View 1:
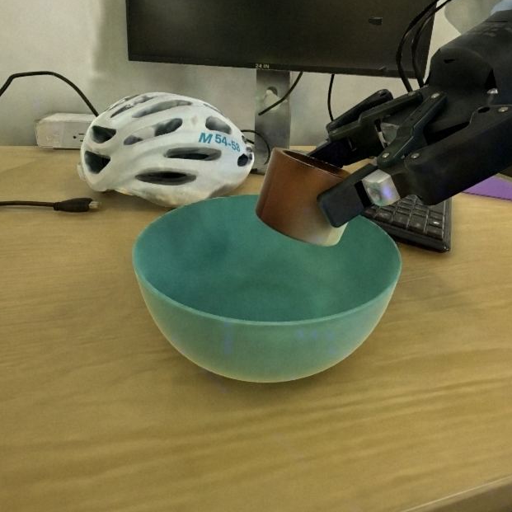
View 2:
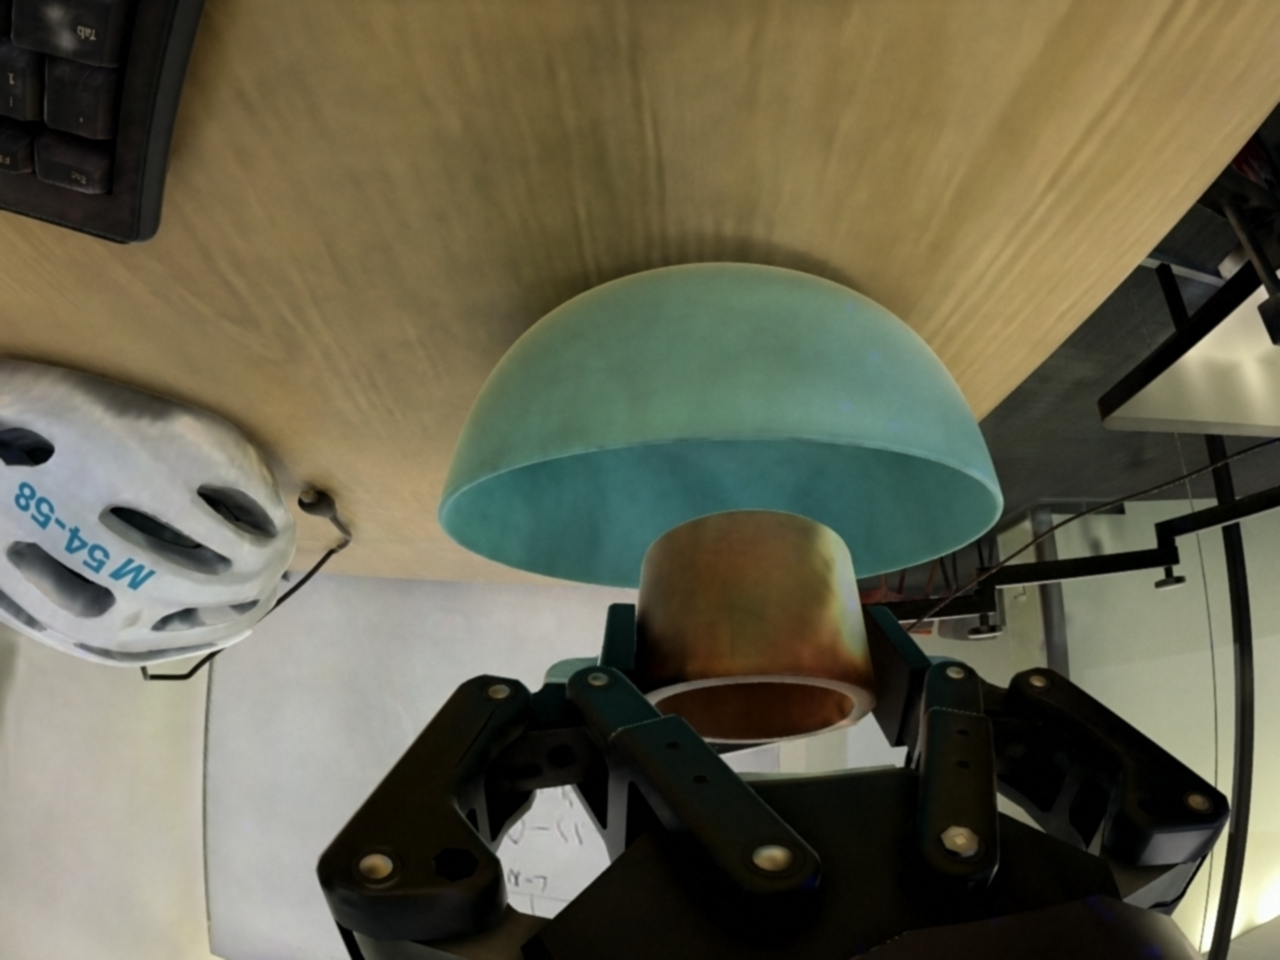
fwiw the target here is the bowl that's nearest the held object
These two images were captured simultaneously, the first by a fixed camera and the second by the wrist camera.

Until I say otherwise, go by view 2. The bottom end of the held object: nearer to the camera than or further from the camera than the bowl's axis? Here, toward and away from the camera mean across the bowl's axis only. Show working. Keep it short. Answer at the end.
View 2: leading end at (746, 564), bowl at (722, 544)
View 1: leading end at (295, 226), bowl at (270, 237)
Let g be the gap along the axis, d the offset away from view 2's camera, and s the offset to the right in view 2
s ≈ 7.0 mm
In view 2 it looks 5.6 mm out along the axis: 0.97 g + 0.23 d = 5.6
In view 1 it looks 16.6 mm across the axis (right is positive): -0.93 d + 0.38 s = 16.6
Solving: g = 9.3 mm, d = -15.0 mm
=> Nearer
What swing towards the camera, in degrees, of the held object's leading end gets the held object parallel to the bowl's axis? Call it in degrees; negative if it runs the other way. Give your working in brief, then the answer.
If it were straight, the held object would be seen about 78° from end-on
It's seen about 60° from end-on
Its rear end leans 78 - 60 = 18° nearer to the camera, so its leading end points further from the camera
=> +18
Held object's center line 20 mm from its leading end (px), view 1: (306, 198)
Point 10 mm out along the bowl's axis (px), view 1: (270, 224)
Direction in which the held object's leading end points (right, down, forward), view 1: [-0.34, 0.92, 0.20]
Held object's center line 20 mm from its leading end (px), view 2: (748, 629)
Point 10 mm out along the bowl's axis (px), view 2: (722, 576)
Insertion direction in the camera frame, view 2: [0.02, -0.94, 0.33]
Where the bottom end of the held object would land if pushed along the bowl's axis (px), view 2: (745, 532)
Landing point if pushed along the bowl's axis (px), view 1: (295, 239)
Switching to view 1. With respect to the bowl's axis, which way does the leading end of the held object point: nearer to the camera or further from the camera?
Nearer
